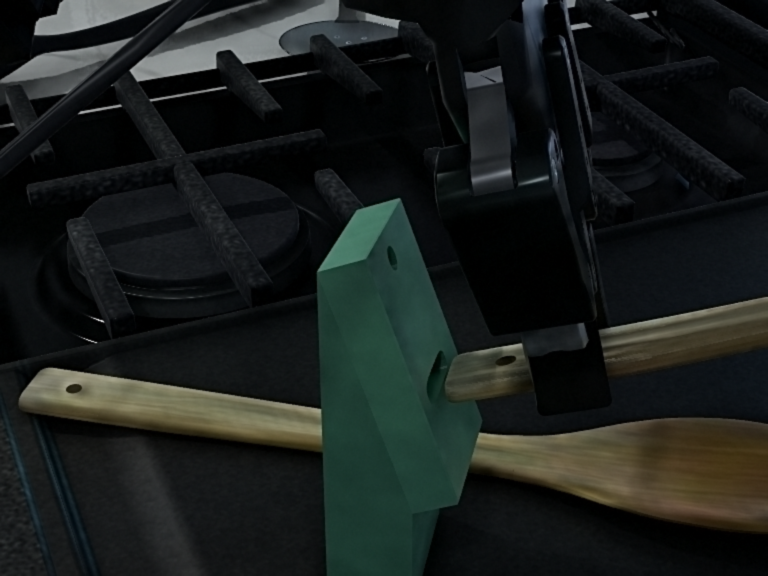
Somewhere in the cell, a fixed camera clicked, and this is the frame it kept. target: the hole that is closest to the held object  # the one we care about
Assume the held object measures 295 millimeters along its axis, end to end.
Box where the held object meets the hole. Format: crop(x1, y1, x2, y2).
crop(300, 150, 680, 530)
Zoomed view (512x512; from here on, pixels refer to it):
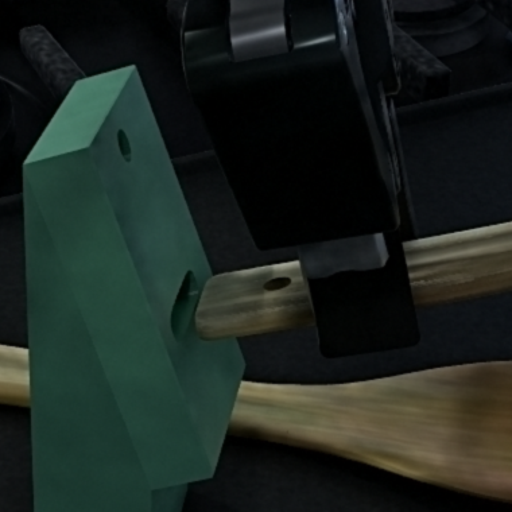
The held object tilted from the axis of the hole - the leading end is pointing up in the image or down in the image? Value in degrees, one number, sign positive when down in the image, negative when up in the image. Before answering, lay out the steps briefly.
Leading end at (203, 308)
50 mm back along its center line: (423, 259)
If it were straight, that would be at (422, 257)
The difference has a component of 2.4 px down in the image
At about 4.69 px/mm, that's 2.4 / 4.69 = 0.5 mm
Its tail end leans asin(0.5 / 50) = 1° that way, so its leading end points up in the image
Answer: -1
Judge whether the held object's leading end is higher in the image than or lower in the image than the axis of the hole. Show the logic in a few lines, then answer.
Leading end at (203, 308), hole at (184, 305)
Gap along the axis ≈ 2.7 mm
Pushed straight in, it lands at (192, 311)
Its miss has a component of 7.8 px down in the image
Scale that way ≈ 4.53 px/mm
Offset = 7.8 / 4.53 = 1.7 mm
Answer: Lower
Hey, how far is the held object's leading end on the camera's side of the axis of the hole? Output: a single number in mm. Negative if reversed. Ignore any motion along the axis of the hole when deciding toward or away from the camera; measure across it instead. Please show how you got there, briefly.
Leading end at (203, 308), hole at (184, 305)
Gap along the axis ≈ 2.7 mm
Pushed straight in, it lands at (192, 311)
Its miss has a component of 5.9 px away from the camera
Scale that way ≈ 1.33 px/mm
Offset = 5.9 / 1.33 = 4.4 mm
Answer: -4.4
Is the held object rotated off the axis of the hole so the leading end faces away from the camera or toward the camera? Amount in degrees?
1° toward
